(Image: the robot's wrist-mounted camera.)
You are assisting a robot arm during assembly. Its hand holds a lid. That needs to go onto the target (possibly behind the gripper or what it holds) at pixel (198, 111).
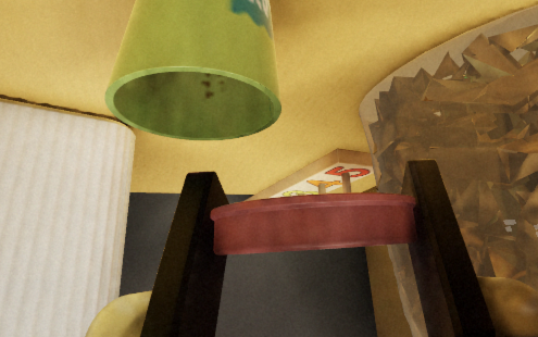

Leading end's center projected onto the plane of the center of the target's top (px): (307, 110)
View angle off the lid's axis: 85°
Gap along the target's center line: 26.5 mm
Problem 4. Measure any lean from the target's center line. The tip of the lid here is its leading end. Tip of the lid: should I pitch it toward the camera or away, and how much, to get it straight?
Away, 5°
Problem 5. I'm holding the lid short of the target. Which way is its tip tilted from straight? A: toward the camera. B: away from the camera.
A
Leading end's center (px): (313, 207)
